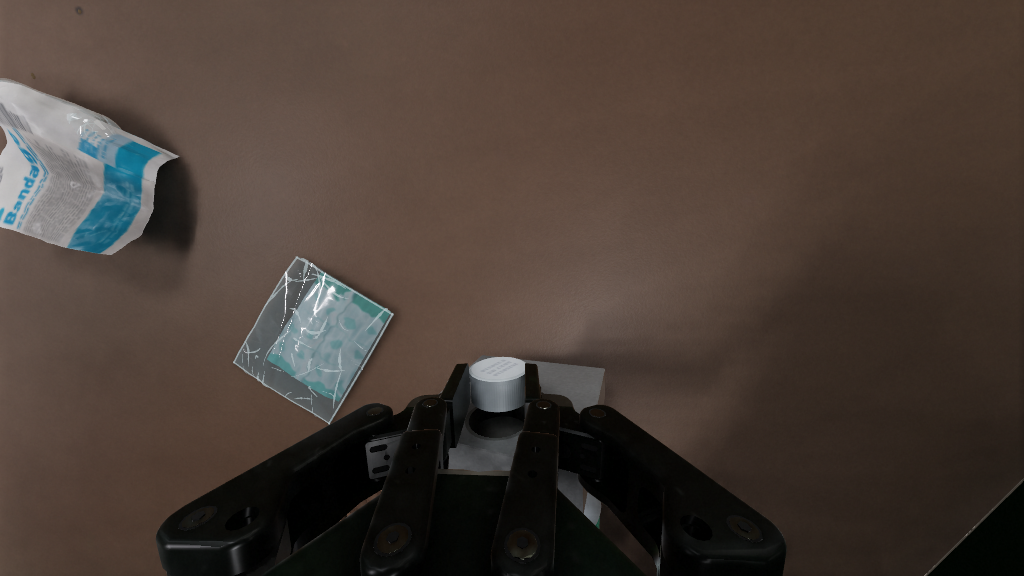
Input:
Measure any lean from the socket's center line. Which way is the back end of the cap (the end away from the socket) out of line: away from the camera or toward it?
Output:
Away from the camera
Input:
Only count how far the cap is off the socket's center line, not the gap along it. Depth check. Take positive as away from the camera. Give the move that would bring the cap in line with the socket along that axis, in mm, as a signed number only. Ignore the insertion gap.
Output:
-3.1
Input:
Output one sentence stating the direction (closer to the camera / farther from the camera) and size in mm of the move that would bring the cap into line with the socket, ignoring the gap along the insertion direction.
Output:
Move it 3.1 mm closer to the camera.
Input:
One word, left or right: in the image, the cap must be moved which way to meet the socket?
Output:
left
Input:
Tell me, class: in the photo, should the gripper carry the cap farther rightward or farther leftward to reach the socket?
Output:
It should carry it farther leftward.
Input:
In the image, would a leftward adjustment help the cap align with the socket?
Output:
Yes
